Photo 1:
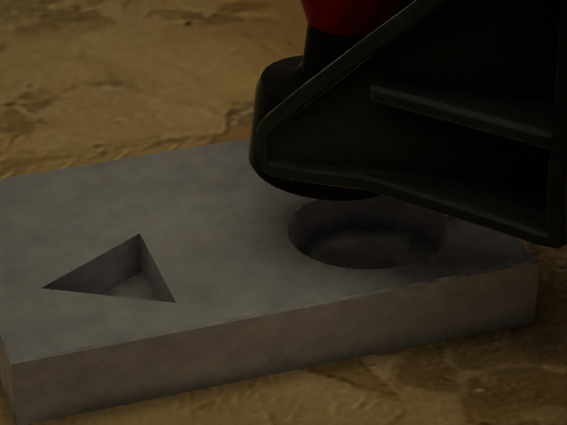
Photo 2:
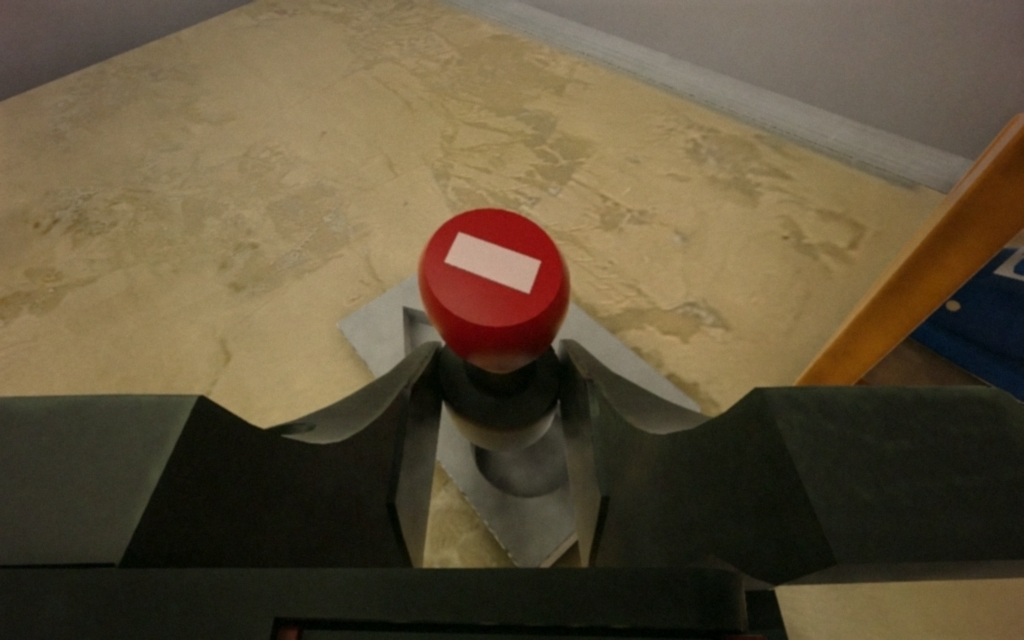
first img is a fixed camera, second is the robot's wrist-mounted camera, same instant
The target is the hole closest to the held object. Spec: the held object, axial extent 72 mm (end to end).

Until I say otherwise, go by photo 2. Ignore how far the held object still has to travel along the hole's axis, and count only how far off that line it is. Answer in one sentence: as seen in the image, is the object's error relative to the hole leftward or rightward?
Its error is leftward.

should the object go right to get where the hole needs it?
yes

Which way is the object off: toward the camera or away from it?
Away from the camera, 9.7 mm.

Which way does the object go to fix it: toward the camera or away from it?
Toward the camera, 9.7 mm.

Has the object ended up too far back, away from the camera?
Yes

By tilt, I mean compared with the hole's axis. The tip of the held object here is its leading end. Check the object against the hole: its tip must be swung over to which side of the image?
Right

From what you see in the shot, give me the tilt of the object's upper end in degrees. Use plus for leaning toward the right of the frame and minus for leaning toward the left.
3°

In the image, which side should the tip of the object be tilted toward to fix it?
Right

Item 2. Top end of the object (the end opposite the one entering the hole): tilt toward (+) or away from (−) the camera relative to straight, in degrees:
5°
